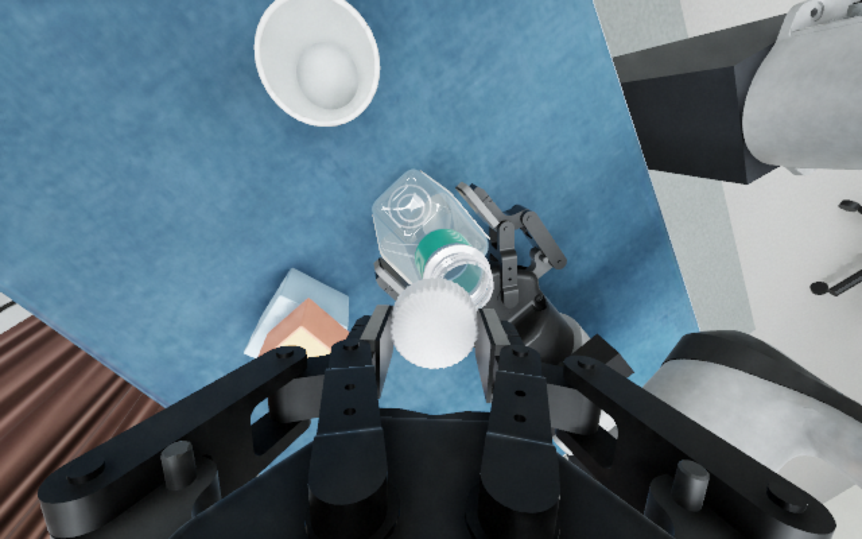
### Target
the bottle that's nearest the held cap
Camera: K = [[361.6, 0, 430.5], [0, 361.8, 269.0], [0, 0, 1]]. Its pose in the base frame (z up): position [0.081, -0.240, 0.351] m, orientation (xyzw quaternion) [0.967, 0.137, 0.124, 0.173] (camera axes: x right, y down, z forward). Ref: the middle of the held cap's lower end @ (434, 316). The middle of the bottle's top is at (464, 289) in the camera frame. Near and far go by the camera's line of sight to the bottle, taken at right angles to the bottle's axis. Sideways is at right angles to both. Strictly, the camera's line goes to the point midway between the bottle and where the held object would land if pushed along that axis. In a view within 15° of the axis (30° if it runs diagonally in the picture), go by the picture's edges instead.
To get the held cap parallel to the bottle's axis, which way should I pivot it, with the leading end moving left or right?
left
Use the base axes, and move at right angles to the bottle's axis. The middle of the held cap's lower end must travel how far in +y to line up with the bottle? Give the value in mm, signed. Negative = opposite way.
7.5
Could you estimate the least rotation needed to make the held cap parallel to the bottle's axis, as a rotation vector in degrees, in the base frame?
[2, 13, 0]
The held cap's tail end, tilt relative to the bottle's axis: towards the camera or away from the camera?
towards
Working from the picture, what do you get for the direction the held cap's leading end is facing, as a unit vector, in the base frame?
[0.23, -0.04, -0.97]
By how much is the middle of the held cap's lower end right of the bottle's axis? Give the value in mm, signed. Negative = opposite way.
-18.7
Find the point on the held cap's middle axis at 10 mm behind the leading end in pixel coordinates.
(434, 326)
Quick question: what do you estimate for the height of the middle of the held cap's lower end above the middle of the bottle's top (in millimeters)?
22.3 mm
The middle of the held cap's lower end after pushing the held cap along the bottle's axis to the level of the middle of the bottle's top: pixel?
(425, 294)
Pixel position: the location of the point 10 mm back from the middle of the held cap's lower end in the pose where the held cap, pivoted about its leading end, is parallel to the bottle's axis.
(439, 328)
